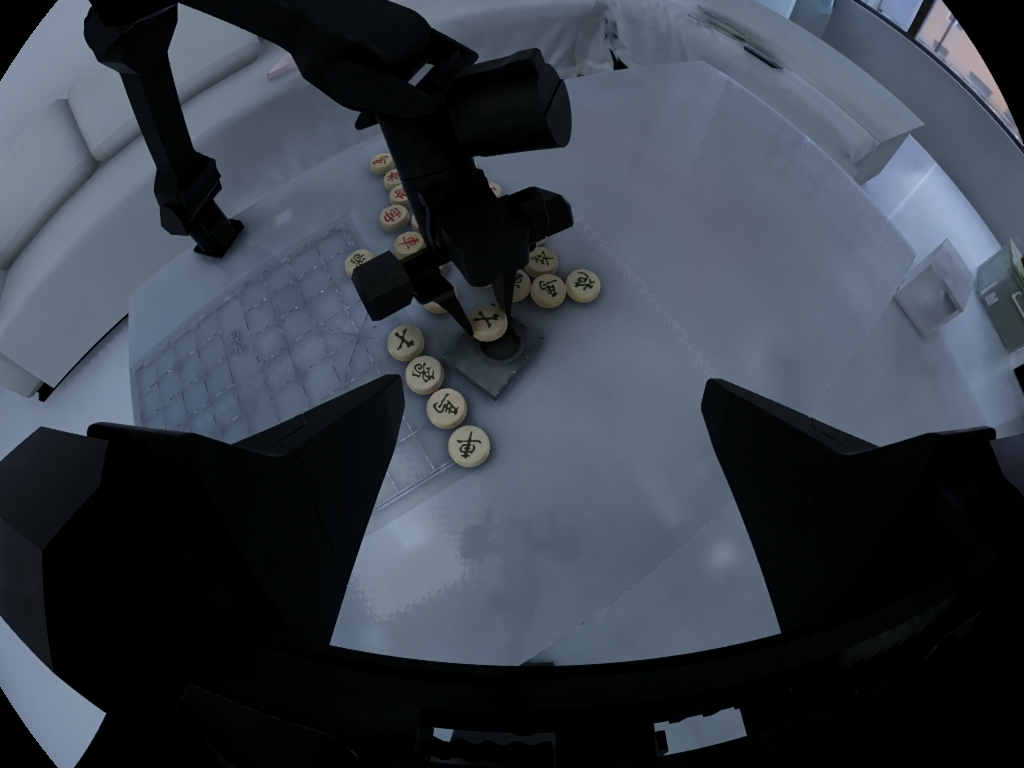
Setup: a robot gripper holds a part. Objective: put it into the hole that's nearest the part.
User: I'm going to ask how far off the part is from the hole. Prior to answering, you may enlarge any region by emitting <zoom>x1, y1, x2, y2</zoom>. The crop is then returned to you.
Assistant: <zoom>430, 290, 530, 390</zoom>
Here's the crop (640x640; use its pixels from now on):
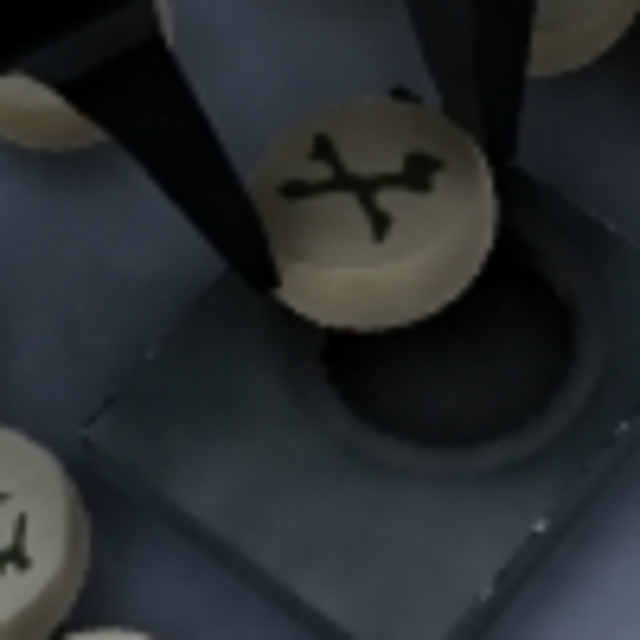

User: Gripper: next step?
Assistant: Swing the part's tail end 5.0° right and 12.2° towards the camera, pivoting on its lower end. Shift the part 9.3 mm right and 13.5 mm towards the camera. Then slide it straight in.

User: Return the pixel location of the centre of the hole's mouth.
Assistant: x=448, y=329

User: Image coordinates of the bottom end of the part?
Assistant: x=377, y=240

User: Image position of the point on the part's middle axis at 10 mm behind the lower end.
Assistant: x=366, y=196

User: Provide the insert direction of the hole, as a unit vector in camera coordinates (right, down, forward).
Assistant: [0.00, 0.35, 0.94]

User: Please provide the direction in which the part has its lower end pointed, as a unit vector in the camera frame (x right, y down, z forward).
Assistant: [0.11, 0.53, 0.84]

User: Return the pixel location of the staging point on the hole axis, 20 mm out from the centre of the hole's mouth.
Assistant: x=444, y=266

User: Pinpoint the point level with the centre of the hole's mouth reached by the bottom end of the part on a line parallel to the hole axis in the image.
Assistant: x=379, y=254

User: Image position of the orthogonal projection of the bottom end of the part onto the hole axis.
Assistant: x=447, y=315

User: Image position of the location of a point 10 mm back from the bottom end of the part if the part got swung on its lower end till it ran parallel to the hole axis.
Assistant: x=373, y=207
